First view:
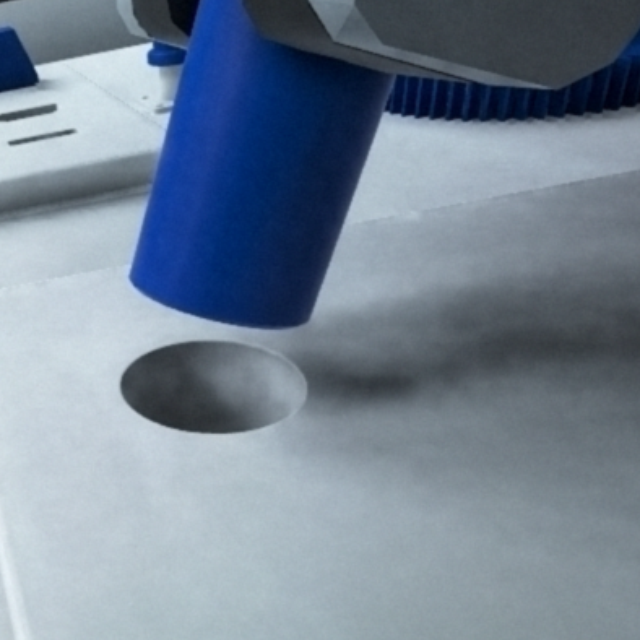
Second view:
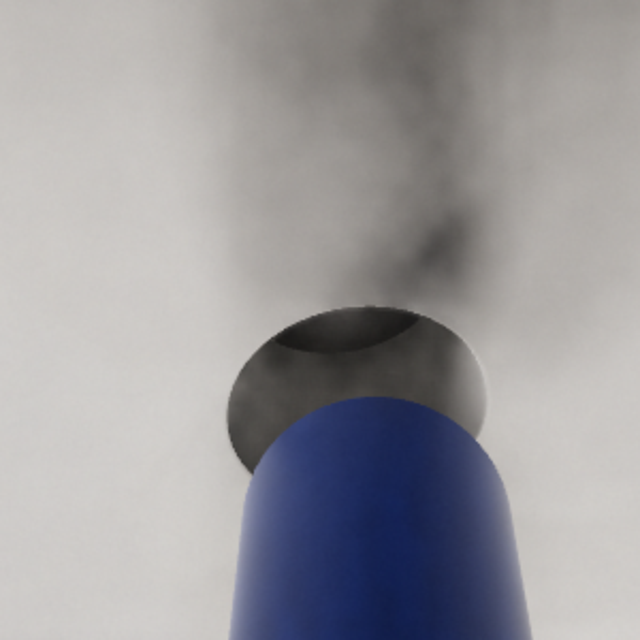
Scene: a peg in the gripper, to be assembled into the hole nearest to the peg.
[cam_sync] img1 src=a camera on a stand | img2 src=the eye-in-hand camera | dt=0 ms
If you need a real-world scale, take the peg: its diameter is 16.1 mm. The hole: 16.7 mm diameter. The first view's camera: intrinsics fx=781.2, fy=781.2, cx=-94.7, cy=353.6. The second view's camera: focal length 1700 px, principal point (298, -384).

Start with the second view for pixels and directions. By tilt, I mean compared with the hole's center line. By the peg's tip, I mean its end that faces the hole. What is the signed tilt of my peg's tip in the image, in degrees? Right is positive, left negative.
4°

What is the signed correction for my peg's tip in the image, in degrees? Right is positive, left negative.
-4°

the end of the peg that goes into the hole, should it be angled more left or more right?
left

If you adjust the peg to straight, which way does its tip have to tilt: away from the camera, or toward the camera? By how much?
Toward the camera, 20 degrees

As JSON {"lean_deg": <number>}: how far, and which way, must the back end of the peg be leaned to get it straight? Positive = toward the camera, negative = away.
{"lean_deg": -20}

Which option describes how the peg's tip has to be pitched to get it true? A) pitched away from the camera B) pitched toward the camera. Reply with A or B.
B
